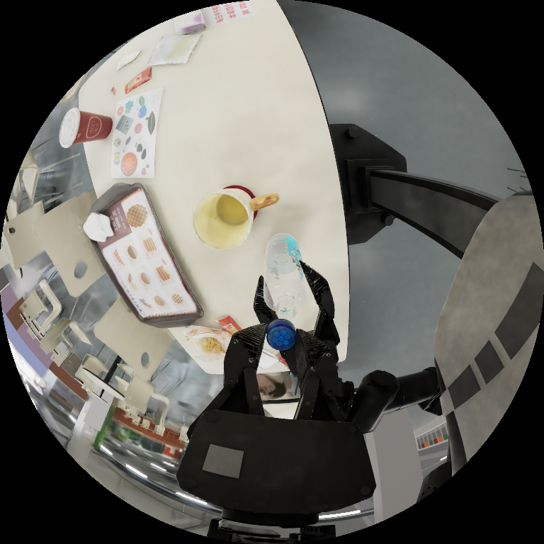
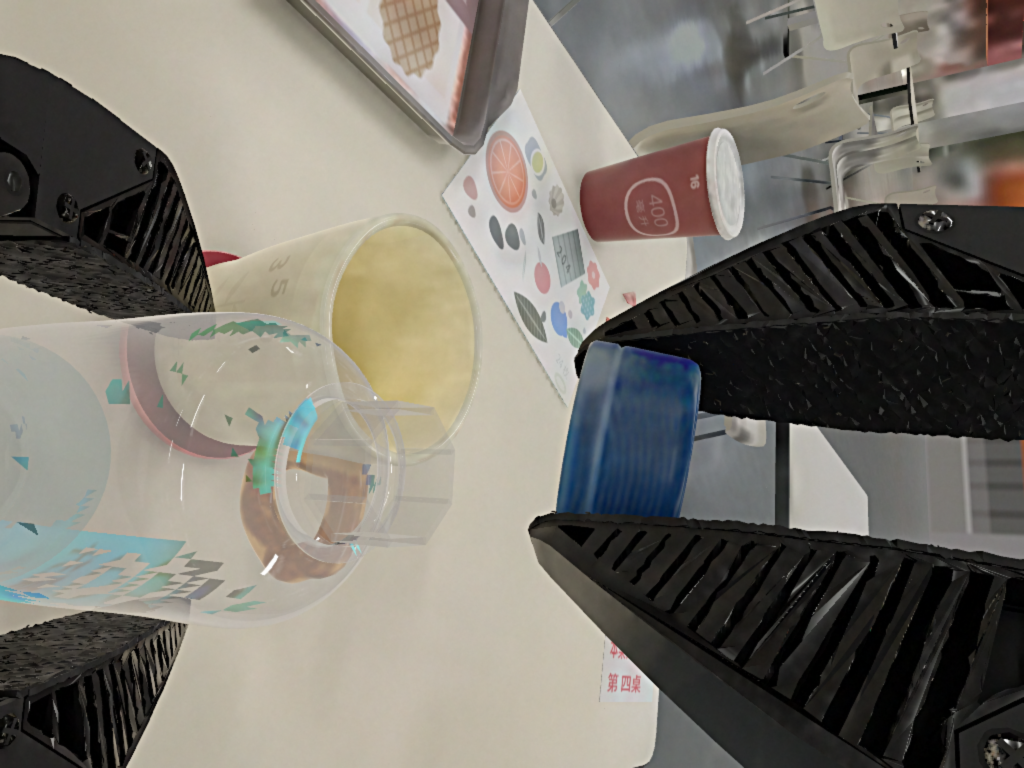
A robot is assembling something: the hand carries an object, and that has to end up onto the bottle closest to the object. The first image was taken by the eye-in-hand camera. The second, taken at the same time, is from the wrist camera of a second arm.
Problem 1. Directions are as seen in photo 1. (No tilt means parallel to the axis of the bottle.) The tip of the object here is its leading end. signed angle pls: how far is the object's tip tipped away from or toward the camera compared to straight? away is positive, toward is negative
+24.8°
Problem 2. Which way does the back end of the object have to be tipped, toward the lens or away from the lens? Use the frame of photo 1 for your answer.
Away from the lens
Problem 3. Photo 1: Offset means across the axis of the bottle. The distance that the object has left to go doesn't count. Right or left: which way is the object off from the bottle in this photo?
It's off to the left.
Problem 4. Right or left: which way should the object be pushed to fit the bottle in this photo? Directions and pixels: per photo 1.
It should be pushed to the right.
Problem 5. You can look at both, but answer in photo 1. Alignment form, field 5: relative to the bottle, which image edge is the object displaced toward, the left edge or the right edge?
Left edge
